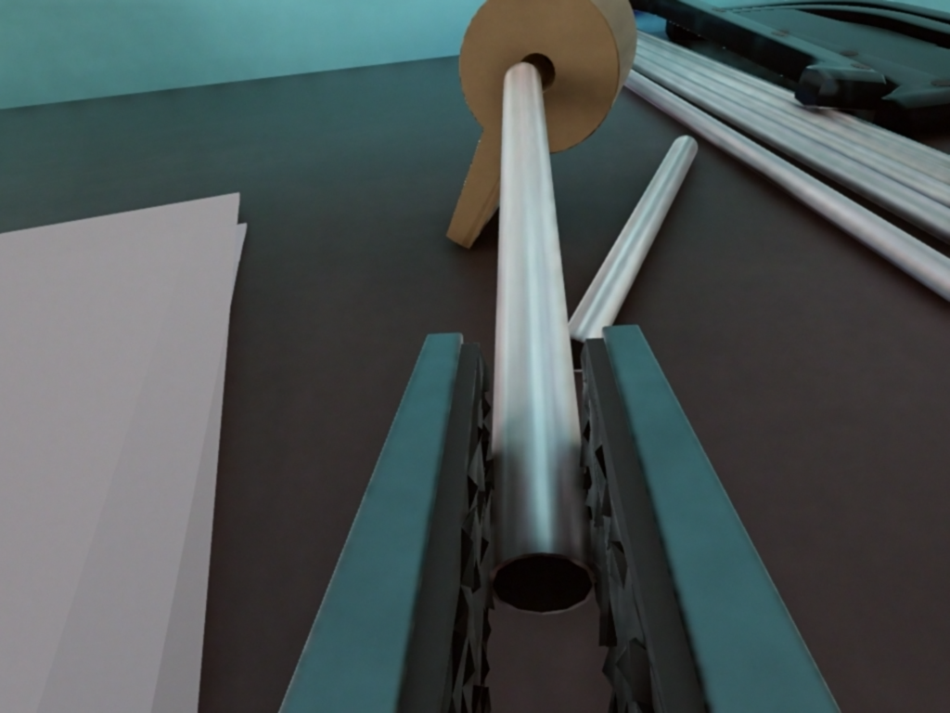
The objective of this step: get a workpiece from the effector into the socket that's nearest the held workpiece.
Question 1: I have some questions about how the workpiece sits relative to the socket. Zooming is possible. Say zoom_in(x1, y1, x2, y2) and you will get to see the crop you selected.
zoom_in(430, 0, 570, 140)
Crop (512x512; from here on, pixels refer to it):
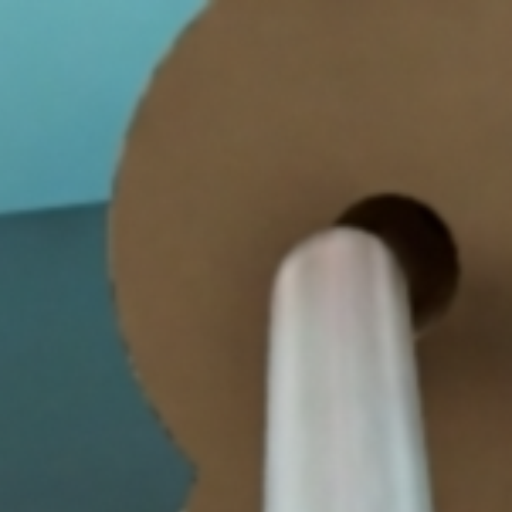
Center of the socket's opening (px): (389, 269)
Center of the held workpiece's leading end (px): (339, 298)
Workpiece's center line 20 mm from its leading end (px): (342, 375)
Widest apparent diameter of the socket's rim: 150 px
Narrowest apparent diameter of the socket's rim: 137 px
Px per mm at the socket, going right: 11.3
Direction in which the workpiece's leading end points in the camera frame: [0.04, -0.63, 0.78]
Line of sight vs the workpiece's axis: 16.3°
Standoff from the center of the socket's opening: 7.2 mm
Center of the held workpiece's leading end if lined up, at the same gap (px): (369, 290)
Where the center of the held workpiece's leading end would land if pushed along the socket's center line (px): (360, 277)
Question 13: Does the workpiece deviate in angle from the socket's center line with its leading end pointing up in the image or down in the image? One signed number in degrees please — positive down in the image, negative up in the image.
-1.9
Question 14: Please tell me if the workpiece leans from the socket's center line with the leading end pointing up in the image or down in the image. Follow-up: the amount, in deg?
1.9° up
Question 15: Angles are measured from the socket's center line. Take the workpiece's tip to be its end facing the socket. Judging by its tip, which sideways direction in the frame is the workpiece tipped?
Left
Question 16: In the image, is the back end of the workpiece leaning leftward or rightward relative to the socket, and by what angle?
Rightward, 15.4°
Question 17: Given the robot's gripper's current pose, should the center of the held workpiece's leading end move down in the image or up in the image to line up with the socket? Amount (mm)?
0.9 mm up
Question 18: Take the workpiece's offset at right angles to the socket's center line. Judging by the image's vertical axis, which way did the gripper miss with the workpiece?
Down
